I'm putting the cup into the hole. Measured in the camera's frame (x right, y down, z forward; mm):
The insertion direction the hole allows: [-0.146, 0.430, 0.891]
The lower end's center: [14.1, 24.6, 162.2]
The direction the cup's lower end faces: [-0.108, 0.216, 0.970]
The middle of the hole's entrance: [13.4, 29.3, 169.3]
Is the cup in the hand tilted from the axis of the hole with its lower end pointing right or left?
Right
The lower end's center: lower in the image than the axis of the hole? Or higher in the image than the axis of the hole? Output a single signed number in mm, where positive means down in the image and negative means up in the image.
-1.1
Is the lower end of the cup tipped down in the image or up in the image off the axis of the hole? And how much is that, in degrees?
Up, 13°
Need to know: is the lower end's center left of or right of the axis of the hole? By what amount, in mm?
Left, 0.6 mm
